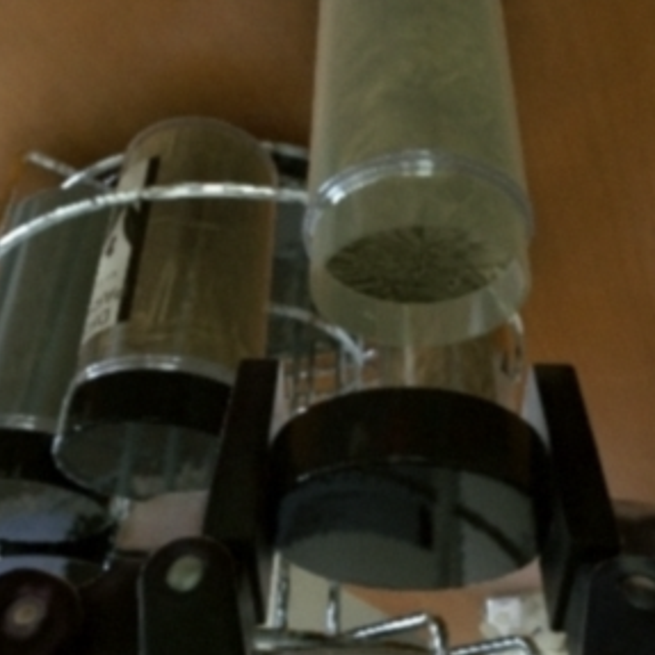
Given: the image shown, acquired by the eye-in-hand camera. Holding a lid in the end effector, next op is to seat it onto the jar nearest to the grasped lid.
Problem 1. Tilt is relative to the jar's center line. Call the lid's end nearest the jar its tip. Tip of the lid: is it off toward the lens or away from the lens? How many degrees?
Away from the lens, 7°

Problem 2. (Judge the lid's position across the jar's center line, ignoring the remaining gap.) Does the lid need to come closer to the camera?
Yes.

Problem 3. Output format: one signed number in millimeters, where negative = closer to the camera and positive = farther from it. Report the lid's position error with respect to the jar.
2.5

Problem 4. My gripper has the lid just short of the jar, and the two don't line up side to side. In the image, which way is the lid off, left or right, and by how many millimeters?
Left, 3.1 mm
